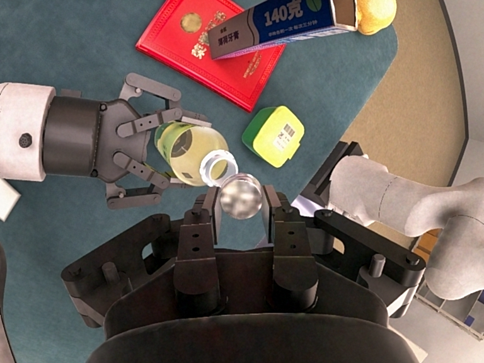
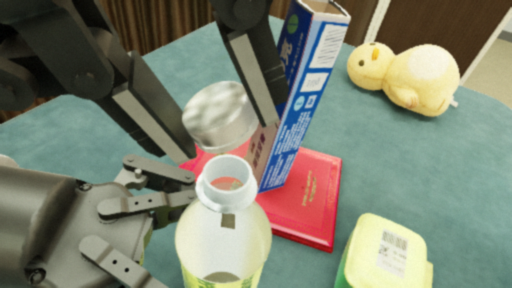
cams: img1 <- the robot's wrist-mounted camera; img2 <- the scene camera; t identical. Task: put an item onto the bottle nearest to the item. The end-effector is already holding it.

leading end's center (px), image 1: [241, 193]
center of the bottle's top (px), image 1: [223, 172]
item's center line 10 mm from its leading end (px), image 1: [241, 198]
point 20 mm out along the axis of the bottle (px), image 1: [234, 180]
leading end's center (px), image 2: [226, 125]
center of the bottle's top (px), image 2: [227, 172]
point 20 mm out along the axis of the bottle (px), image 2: [229, 144]
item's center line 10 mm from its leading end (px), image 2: [215, 108]
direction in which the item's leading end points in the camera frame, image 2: [0.34, 0.61, 0.71]
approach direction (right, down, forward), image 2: [-0.11, 0.70, 0.71]
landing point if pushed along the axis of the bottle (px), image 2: [223, 179]
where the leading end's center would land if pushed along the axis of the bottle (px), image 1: [220, 178]
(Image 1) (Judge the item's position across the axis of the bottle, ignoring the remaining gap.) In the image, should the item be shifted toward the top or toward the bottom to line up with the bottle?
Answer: Toward the top
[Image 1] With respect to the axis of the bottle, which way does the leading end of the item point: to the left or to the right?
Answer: right
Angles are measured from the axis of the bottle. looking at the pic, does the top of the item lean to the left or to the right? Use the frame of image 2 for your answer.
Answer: left
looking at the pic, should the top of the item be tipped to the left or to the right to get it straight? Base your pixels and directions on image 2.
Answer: right
